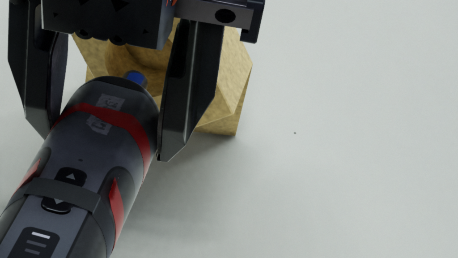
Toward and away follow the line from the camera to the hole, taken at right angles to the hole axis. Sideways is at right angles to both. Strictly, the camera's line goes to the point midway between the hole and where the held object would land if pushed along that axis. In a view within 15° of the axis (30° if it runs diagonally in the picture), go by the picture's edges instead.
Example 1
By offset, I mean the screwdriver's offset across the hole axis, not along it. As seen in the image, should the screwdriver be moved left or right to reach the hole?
Left

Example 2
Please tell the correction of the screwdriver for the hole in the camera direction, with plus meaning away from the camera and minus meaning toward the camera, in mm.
+3.3 mm

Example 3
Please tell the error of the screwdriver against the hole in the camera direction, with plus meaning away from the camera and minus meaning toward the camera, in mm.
-3.3 mm
